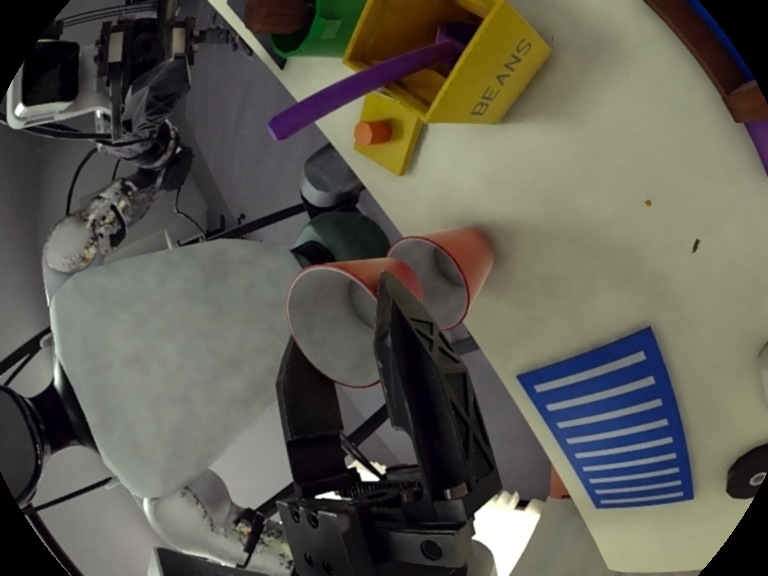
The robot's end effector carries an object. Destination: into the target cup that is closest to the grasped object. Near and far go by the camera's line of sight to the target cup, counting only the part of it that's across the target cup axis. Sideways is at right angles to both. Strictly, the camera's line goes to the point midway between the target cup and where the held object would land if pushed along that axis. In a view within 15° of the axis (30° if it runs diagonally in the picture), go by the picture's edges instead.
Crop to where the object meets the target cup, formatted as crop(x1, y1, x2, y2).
crop(280, 210, 510, 440)
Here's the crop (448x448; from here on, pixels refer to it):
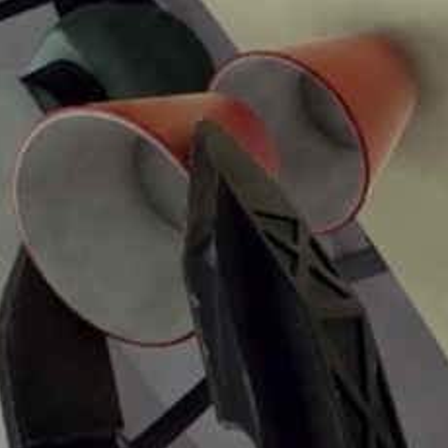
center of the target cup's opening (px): (279, 148)
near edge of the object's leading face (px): (264, 121)
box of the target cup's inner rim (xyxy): [208, 58, 362, 229]
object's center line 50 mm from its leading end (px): (105, 236)
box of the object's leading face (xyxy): [161, 92, 279, 216]
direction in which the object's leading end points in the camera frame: [0.47, -0.31, 0.83]
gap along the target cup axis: 9.6 mm
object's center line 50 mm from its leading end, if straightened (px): (69, 254)
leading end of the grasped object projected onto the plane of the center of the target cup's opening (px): (240, 141)

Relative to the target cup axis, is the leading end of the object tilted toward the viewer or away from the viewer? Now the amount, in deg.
away, 18 deg

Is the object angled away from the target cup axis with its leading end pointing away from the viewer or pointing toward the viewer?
away

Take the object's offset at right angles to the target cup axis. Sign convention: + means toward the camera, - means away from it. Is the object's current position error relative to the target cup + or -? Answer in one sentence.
The error is -.
